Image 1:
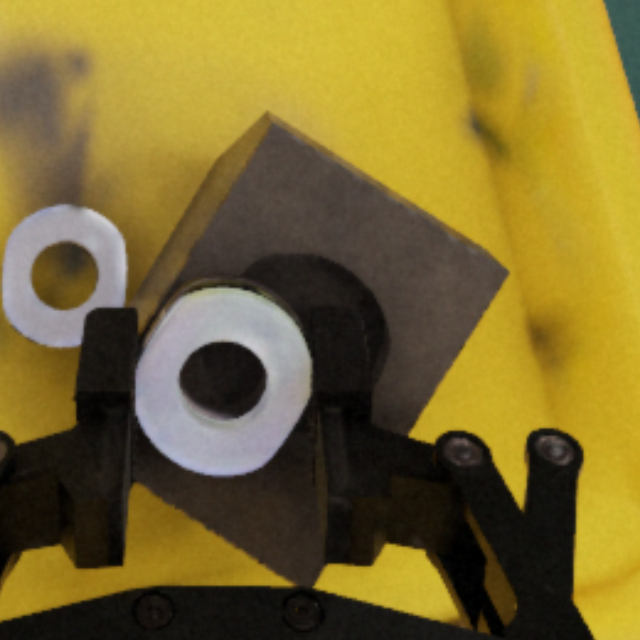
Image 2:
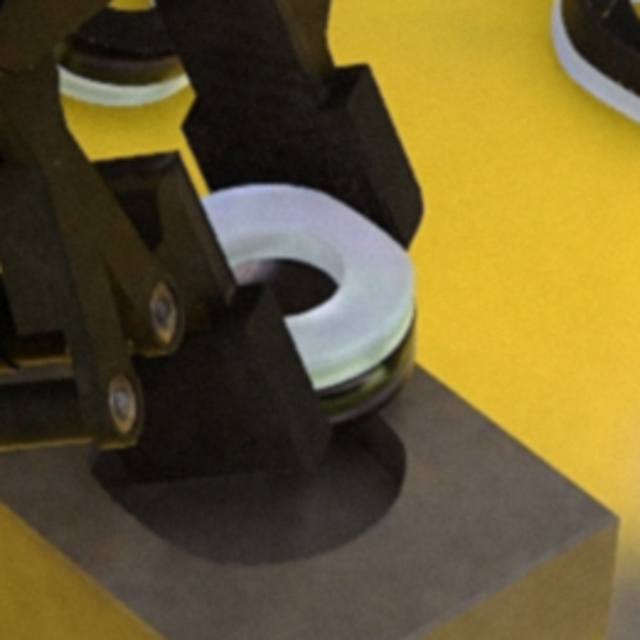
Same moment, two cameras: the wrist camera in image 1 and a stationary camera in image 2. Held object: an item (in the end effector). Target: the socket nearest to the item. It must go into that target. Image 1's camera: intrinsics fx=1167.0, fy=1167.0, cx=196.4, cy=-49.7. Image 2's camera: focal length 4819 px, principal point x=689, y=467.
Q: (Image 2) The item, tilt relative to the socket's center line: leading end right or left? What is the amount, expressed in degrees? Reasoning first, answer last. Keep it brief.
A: Leading end at x=274, y=350
10 mm back along its center line: x=272, y=271
If it were straight, that would be at x=278, y=271
The difference has a component of 5.7 px left
At about 10.52 px/mm, that's 5.7 / 10.52 = 0.5 mm
Its back end leans asin(0.5 / 10) = 3° that way, so its leading end points right
So: Right, 3 degrees
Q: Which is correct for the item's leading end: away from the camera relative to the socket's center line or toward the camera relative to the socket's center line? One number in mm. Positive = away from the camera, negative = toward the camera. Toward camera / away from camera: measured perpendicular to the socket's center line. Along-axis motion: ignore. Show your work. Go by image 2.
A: Image 2: leading end at x=274, y=350, socket at x=246, y=455
Image 1: leading end at x=222, y=360, socket at x=294, y=349
Let g be the gap along the axis, d the offset away from image 2's camera, and s the offset to the right in image 2
s ≈ 2.2 mm
In image 2 it looks 10.2 mm out along the axis: 0.74 g + 0.67 d = 10.2
In image 1 it looks -11.4 mm across the axis (right is positive): -1.0 d - 0.04 s = -11.4
Solving: g = 3.5 mm, d = 11.3 mm
So: 11.3
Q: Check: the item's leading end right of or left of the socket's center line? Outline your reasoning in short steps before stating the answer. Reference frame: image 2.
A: Leading end at x=274, y=350, socket at x=246, y=455
Gap along the axis ≈ 3.5 mm
Pushed straight in, it lands at x=272, y=377
Its miss has a component of 22.7 px right
Scale that way ≈ 10.42 px/mm
Offset = 22.7 / 10.42 = 2.2 mm
So: Right
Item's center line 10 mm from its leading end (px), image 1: x=223, y=386
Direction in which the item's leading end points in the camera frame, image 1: [0.00, -0.03, 1.00]
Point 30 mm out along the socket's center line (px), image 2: x=257, y=211
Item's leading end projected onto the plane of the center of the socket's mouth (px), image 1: x=221, y=353
